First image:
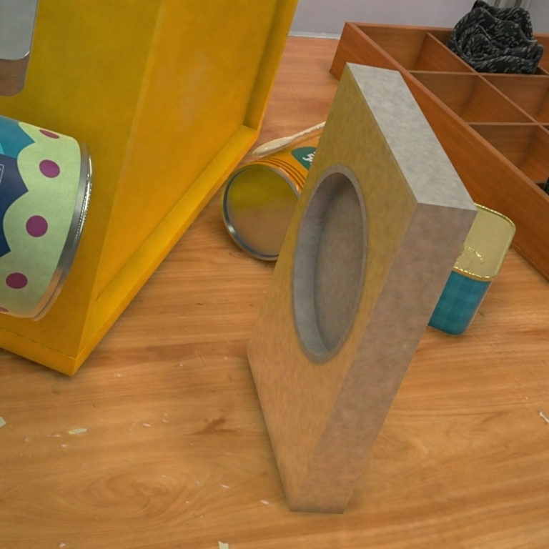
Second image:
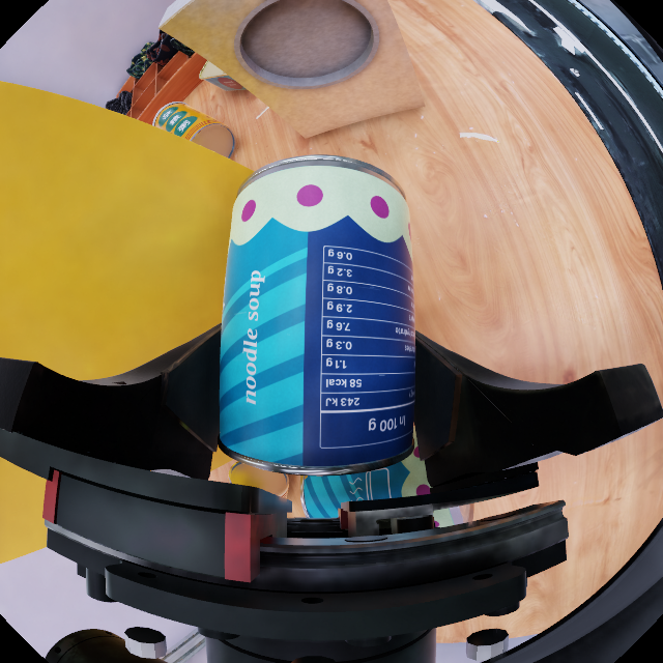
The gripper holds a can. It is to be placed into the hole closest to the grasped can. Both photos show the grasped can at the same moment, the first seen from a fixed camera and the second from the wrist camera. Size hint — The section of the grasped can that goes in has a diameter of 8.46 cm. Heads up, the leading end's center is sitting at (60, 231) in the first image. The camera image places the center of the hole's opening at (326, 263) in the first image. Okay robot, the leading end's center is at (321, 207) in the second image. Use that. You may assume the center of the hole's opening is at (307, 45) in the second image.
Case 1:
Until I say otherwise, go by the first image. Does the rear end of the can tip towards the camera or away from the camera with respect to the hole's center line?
towards
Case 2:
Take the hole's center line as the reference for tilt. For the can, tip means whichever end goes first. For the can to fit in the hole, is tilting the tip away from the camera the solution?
No
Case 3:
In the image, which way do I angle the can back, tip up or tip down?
Tip up
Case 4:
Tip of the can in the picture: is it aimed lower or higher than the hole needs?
lower
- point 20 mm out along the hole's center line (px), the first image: (288, 258)
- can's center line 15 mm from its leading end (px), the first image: (28, 222)
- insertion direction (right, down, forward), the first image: [0.94, 0.11, 0.32]
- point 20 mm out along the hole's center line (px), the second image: (308, 61)
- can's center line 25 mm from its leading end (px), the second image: (319, 252)
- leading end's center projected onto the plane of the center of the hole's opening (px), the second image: (307, 44)
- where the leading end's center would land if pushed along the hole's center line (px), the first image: (326, 262)
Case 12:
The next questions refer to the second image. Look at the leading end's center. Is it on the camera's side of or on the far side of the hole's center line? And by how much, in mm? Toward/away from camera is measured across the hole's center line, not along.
1 mm to the camera's side
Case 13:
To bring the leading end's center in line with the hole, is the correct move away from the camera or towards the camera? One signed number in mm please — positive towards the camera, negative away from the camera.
-1
